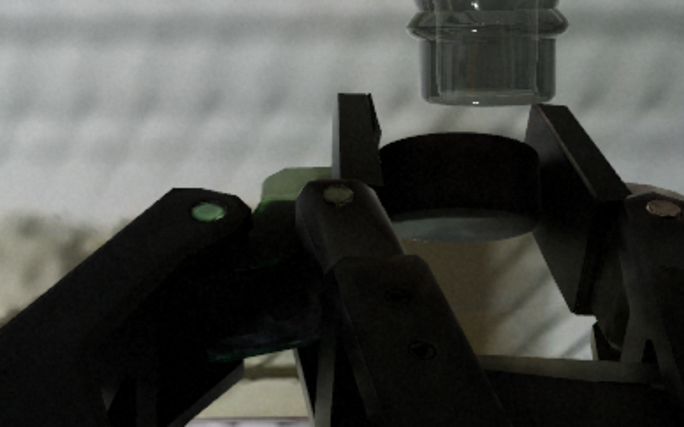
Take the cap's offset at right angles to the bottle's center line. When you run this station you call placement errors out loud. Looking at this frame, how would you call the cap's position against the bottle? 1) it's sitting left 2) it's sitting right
1
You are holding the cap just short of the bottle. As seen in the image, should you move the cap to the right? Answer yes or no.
Yes
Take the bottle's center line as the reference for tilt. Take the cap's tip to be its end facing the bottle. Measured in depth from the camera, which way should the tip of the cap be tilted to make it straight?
Toward the camera
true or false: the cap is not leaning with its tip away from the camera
false
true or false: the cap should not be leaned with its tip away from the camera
true
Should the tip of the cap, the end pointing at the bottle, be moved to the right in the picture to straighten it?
Yes
